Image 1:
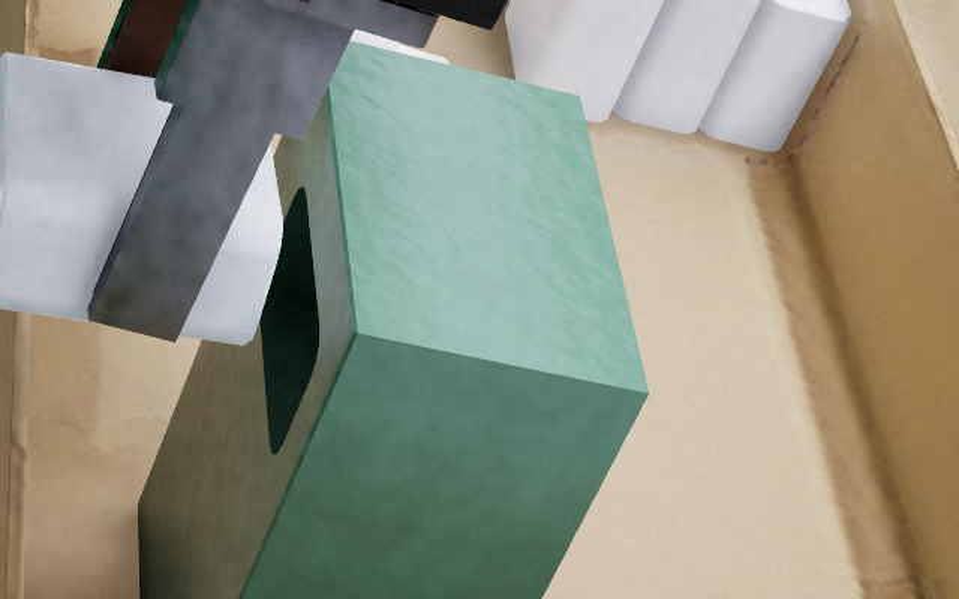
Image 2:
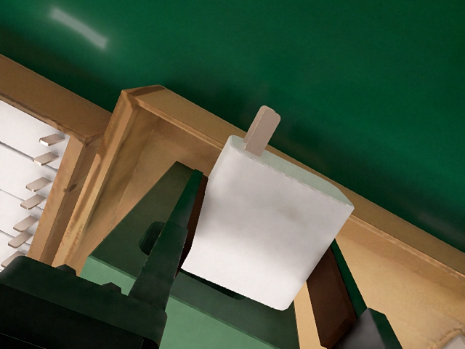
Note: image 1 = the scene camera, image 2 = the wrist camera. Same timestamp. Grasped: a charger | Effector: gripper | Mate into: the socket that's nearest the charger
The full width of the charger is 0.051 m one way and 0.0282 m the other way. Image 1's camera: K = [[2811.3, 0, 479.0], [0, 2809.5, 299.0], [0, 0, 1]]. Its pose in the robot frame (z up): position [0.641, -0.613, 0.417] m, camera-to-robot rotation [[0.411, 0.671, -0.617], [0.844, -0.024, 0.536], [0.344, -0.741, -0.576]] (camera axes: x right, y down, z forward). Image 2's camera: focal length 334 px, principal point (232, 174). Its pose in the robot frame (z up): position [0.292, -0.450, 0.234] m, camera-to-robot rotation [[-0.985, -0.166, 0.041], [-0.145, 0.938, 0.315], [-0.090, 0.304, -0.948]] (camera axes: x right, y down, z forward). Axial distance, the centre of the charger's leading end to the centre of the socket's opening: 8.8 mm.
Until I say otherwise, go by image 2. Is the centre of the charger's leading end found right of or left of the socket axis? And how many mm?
15.2 mm right
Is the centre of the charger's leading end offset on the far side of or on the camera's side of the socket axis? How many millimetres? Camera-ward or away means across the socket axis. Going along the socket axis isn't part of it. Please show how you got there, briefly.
Image 2: leading end at (230, 270), socket at (197, 257)
Image 1: leading end at (255, 219), socket at (288, 317)
Let g be the gap along the axis, d the offset away from image 2's camera, and s the offset to the right in image 2
s ≈ 15.2 mm
In image 2 it looks 2.5 mm out along the axis: 0.84 g + 0.55 d - 0.03 s = 2.5
In image 1 it looks -16.7 mm across the axis (down is positive): 0.67 d - 0.74 s = -16.7
Solving: g = 8.8 mm, d = -8.1 mm
=> 8.1 mm to the camera's side
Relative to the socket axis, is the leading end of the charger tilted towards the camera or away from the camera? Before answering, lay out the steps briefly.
Leading end at (230, 270)
50 mm back along its center line: (291, 167)
If it were straight, that would be at (293, 170)
The difference has a component of 1.4 px away from the camera
At about 0.58 px/mm, that's 1.4 / 0.58 = 2.4 mm
Its rear end leans asin(2.4 / 50) = 3° that way, so its leading end points towards the camera
=> Towards
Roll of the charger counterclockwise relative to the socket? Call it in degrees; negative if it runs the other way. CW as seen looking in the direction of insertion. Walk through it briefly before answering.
Across its leading end, its midline runs from (174, 245) to (283, 293)
Matched to the socket, that would run from (176, 243) to (284, 296)
So it's rolled about 5° counterclockwise
=> 5
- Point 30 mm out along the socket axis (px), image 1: (130, 285)
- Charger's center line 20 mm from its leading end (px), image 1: (150, 201)
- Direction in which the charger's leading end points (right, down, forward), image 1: [0.95, 0.15, 0.28]
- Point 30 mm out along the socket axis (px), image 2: (227, 204)
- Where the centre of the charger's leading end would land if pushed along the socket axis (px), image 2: (221, 285)
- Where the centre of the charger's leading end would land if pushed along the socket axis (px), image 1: (301, 229)
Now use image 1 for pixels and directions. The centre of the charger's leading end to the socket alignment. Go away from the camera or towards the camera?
Towards
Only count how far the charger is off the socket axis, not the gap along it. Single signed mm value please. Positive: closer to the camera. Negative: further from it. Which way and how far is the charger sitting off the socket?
-4.5
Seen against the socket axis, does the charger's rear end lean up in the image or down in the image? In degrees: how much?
3° down
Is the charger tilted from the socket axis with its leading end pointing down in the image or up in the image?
Up
